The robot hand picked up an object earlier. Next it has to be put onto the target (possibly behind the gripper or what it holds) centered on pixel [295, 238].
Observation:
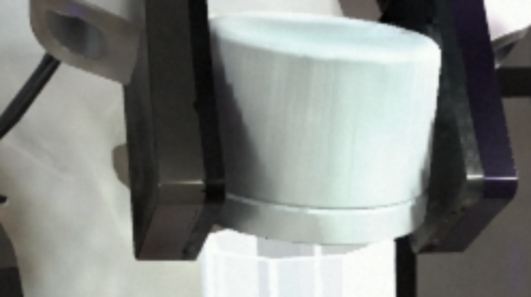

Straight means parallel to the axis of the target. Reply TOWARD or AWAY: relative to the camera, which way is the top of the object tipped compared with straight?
TOWARD
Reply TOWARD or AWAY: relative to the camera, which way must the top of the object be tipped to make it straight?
AWAY
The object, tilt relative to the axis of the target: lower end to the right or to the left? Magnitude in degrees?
6° left
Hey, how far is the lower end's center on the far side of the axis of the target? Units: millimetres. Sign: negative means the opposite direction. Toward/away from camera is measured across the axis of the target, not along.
-2
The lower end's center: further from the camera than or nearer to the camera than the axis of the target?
Nearer
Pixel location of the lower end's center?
(306, 205)
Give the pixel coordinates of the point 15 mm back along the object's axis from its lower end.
(316, 94)
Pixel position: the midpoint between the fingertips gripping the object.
(329, 235)
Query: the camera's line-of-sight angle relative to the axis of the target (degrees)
79
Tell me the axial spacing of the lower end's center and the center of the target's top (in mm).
5
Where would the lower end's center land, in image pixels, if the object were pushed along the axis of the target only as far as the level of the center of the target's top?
(307, 241)
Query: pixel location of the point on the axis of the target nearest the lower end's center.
(295, 202)
